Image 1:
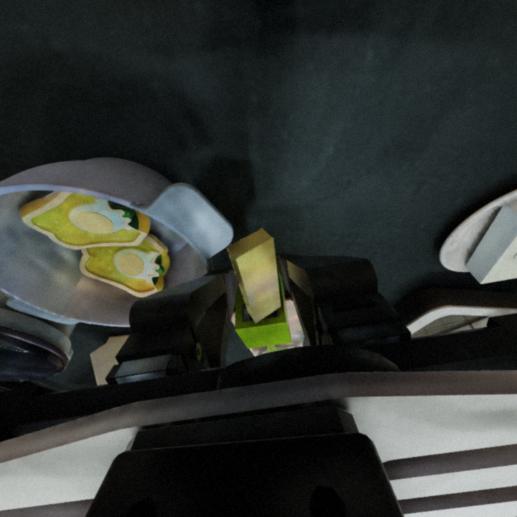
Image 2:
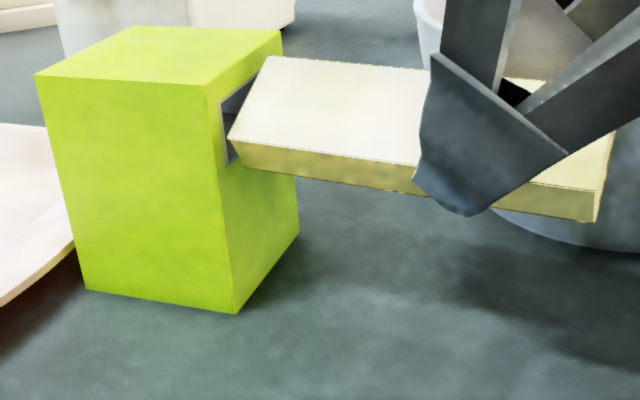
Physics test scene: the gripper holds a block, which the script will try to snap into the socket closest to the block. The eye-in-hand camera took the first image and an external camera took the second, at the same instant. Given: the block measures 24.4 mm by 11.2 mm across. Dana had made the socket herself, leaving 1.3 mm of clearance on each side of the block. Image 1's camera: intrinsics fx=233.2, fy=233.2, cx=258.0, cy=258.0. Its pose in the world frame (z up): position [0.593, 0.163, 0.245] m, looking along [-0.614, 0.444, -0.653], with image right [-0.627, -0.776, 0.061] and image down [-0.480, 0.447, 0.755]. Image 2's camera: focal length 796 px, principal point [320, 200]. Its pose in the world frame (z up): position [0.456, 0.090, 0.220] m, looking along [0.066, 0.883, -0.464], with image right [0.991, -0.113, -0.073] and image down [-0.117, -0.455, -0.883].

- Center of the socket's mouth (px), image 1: [260, 310]
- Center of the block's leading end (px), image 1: [264, 310]
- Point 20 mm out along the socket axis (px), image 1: [255, 298]
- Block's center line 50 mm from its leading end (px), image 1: [256, 271]
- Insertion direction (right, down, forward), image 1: [0.20, 0.63, 0.75]
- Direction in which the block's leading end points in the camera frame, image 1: [0.13, 0.66, 0.74]
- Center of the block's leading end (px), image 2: [255, 110]
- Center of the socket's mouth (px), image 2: [250, 111]
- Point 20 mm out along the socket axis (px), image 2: [330, 117]
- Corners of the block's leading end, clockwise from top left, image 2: [267, 54], [282, 86], [243, 168], [225, 138]
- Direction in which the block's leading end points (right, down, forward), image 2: [-0.90, -0.16, 0.40]
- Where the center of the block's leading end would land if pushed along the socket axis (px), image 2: [242, 109]
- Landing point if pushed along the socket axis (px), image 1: [265, 312]
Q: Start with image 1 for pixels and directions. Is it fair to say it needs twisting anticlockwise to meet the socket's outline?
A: No
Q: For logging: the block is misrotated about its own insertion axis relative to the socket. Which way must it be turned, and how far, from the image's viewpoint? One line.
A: clockwise 30 degrees
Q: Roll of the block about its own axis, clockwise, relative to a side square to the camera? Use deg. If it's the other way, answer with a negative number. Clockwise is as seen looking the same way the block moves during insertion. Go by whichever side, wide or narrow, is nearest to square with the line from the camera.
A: -23
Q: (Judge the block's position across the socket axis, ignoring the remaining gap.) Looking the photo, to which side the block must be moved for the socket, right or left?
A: Left
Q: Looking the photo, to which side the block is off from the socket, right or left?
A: Right
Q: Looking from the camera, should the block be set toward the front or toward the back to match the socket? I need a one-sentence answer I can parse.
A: It should be set toward the back.
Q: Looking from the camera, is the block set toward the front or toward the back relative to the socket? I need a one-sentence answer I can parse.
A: It is set toward the front.
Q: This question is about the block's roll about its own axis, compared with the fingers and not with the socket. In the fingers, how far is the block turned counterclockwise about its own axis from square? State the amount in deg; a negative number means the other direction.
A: +28
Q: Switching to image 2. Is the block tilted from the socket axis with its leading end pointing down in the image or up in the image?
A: Up
